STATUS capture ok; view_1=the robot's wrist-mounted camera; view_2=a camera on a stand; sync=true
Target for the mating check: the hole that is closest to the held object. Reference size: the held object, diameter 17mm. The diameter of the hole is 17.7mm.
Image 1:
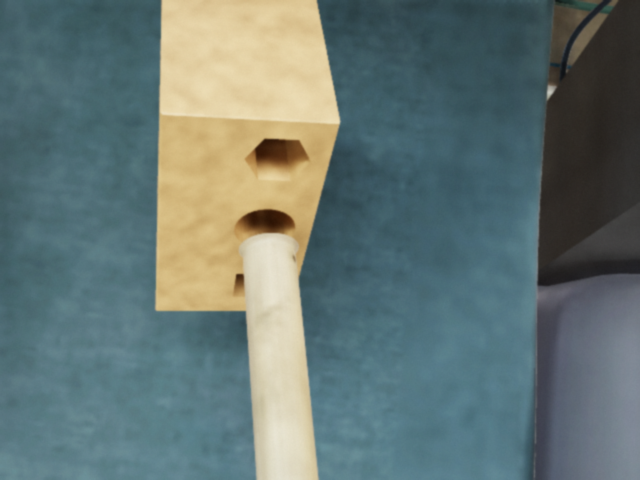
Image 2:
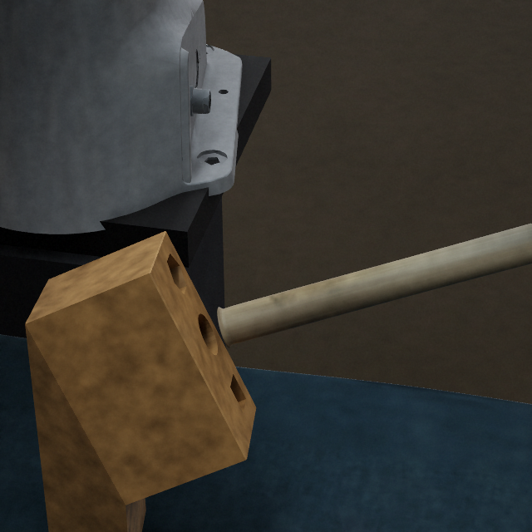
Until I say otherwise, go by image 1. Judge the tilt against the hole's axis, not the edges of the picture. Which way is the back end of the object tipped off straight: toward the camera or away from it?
The back end is tipped away from the camera.

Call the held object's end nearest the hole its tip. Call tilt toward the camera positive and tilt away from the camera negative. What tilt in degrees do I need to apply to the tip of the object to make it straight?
-7°
